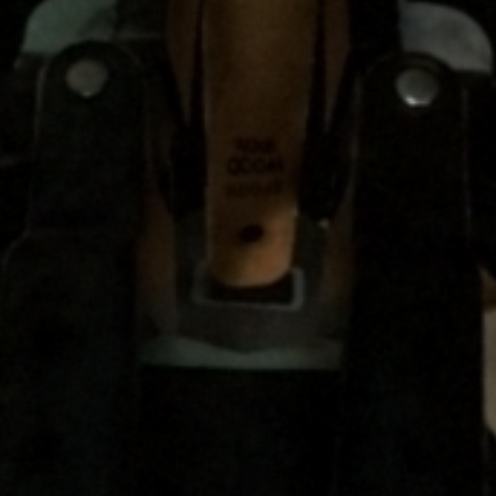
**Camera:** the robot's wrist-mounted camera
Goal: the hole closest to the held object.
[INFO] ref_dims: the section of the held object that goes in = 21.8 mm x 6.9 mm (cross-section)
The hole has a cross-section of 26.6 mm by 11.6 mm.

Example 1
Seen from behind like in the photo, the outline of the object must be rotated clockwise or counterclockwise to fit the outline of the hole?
clockwise

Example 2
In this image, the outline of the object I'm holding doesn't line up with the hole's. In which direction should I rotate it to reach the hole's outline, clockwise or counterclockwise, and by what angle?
Clockwise, 12°.

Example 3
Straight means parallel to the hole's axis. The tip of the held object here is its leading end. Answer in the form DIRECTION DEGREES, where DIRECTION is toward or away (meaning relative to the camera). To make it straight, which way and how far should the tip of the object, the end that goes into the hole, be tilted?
away 12

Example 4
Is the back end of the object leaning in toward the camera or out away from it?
away
